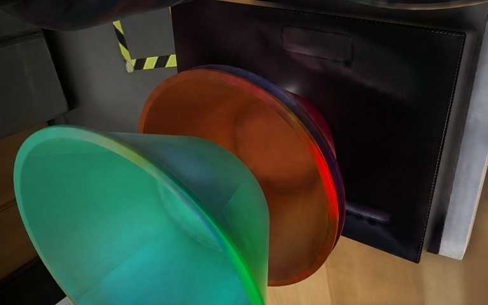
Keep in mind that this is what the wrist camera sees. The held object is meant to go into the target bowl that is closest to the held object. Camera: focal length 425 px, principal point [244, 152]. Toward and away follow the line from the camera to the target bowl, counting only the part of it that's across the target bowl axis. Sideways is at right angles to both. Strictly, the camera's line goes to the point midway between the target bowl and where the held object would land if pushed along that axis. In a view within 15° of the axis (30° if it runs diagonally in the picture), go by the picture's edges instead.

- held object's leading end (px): [210, 195]
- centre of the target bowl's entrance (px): [223, 187]
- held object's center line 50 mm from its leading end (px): [137, 265]
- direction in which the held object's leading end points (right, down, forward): [0.50, -0.46, 0.73]
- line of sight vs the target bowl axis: 49°
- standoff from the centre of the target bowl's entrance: 14.2 mm
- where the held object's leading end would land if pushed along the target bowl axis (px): [228, 181]
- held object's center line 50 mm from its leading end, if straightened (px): [131, 260]

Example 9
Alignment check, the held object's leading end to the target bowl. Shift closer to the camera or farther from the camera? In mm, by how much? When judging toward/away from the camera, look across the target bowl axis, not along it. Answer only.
farther, 5.4 mm

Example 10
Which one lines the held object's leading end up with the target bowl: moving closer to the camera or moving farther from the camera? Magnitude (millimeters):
farther, 5.4 mm

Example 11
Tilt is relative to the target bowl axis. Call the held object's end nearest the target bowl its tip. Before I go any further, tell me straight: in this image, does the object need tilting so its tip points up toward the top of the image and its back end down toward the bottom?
No
